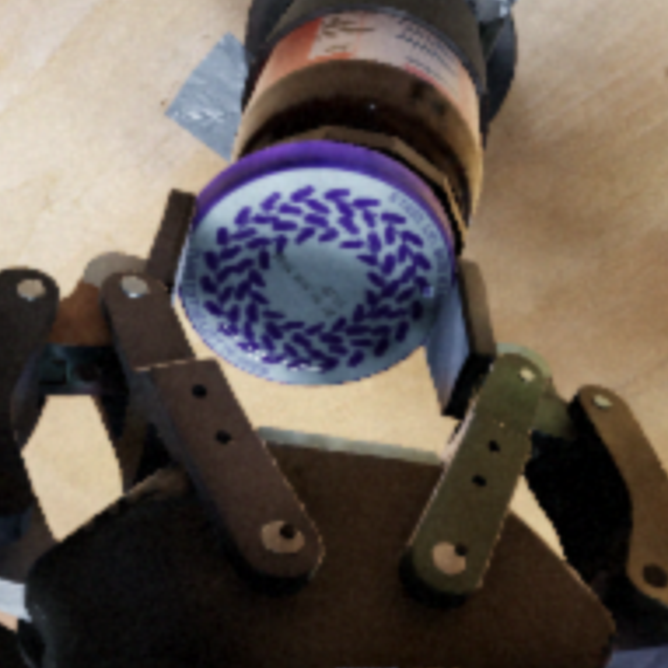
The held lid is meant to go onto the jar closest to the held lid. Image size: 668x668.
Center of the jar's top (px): (342, 246)
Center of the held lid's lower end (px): (315, 264)
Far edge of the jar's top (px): (323, 335)
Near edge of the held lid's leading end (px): (338, 140)
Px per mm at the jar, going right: 4.1
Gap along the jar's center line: 8 mm
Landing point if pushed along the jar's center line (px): (319, 245)
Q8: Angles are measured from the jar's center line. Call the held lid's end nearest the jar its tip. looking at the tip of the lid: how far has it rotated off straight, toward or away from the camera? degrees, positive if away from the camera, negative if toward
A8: +2°
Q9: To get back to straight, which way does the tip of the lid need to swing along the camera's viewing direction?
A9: Toward the camera
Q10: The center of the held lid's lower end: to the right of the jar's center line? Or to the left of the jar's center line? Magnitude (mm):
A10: Left, 6 mm
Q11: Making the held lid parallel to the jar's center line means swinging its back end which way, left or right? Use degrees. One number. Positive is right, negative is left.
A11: -8
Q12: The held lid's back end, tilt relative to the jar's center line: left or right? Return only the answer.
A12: Right
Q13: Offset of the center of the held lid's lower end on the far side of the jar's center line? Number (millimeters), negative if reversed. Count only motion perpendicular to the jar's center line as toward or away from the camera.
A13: 1
